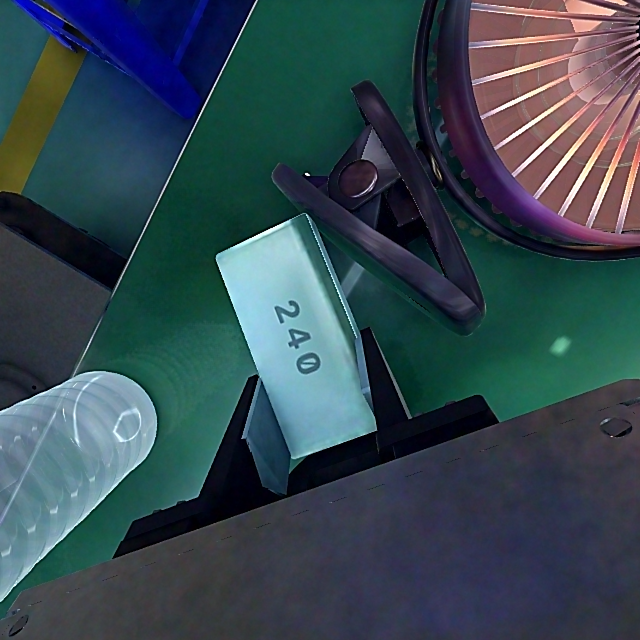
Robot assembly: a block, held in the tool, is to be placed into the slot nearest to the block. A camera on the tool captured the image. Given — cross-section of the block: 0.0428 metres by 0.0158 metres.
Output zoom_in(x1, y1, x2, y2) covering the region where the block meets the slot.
zoom_in(90, 200, 470, 580)
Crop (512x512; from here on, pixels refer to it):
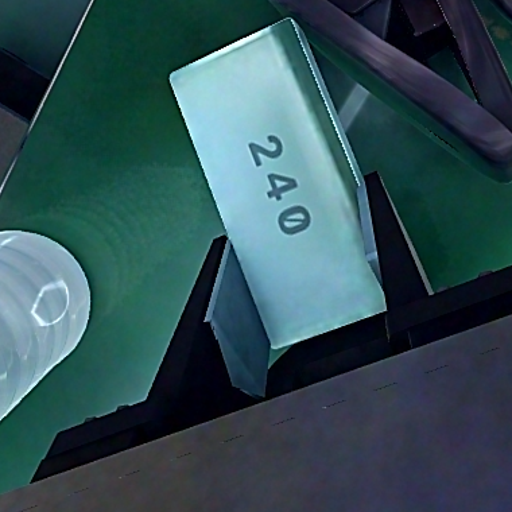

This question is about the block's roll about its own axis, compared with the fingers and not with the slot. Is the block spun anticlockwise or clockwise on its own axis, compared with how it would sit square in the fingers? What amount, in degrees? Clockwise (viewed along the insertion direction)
Anticlockwise, 0.5°

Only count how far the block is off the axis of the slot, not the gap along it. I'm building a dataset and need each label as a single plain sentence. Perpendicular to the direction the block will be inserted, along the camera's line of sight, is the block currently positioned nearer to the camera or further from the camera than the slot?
It is positioned further from the camera.

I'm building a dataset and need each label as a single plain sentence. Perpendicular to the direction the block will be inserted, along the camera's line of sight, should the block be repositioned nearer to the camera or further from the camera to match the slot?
It should be repositioned nearer to the camera.

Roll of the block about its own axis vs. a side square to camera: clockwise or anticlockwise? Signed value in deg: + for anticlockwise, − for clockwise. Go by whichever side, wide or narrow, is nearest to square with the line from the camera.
-13.4

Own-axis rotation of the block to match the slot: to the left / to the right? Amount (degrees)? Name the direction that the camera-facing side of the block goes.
Right, 1.5°

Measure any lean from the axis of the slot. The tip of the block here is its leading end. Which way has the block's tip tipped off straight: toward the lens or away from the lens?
Toward the lens, by 12.6°.

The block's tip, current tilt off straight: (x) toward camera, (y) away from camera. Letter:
x

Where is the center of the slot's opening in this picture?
(359, 359)

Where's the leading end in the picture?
(342, 322)

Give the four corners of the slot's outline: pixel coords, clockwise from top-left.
(296, 367), (426, 321), (433, 349), (289, 398)

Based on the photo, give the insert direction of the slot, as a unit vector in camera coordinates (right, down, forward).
[0.40, 0.91, 0.12]

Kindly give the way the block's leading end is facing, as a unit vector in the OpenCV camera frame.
[0.37, 0.92, -0.10]

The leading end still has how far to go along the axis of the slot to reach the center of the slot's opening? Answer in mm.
11 mm

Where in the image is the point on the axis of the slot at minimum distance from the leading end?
(344, 325)
